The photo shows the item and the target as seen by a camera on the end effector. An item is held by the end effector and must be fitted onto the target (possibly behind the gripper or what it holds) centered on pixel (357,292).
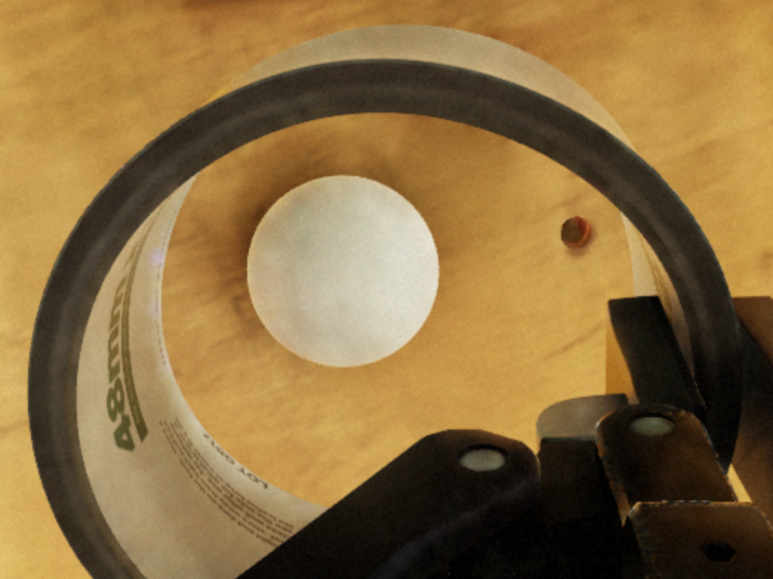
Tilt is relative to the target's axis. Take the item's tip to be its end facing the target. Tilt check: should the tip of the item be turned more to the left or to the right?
left
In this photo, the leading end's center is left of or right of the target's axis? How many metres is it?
right, 0.0010 m
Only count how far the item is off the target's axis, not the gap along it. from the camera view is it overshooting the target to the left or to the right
to the right
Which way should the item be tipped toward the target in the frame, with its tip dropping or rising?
dropping
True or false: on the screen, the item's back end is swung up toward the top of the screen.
False
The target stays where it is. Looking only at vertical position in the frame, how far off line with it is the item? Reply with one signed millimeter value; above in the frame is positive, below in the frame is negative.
+6.7 mm
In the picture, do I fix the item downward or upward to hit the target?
Fix it downward in the picture.
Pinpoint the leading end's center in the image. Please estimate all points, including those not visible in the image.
x=393, y=301
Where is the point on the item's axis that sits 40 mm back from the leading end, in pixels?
x=380, y=389
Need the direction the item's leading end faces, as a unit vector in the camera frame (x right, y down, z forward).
[-0.01, -0.32, 0.95]
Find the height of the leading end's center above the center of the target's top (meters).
0.0353 m
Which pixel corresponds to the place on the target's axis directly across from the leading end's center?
x=388, y=340
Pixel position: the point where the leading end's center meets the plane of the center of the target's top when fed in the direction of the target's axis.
x=361, y=258
